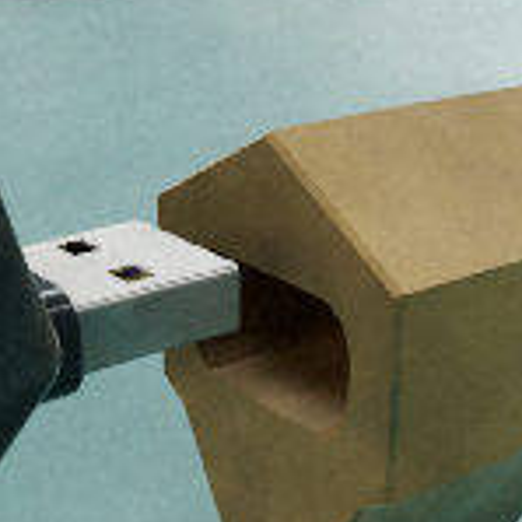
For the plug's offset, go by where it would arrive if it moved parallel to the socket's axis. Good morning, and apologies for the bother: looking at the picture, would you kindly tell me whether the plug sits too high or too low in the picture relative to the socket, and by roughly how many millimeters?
Too high, by 6 mm
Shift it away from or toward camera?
Away
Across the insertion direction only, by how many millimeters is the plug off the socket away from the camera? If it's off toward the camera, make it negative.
-1 mm
